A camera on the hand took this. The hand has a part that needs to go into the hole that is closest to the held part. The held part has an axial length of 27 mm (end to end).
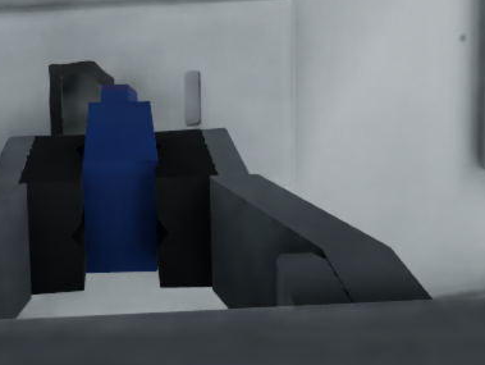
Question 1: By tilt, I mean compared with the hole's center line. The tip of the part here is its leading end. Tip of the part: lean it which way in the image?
Left
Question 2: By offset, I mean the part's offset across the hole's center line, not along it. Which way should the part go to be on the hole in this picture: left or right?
left
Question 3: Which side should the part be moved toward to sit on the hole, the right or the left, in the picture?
left
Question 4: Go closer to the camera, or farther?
Farther.
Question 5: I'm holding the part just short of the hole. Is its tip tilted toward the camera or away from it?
Toward the camera.
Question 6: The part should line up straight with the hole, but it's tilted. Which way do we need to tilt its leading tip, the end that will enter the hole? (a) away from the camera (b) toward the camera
a
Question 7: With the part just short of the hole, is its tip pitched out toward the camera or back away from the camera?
Out toward the camera
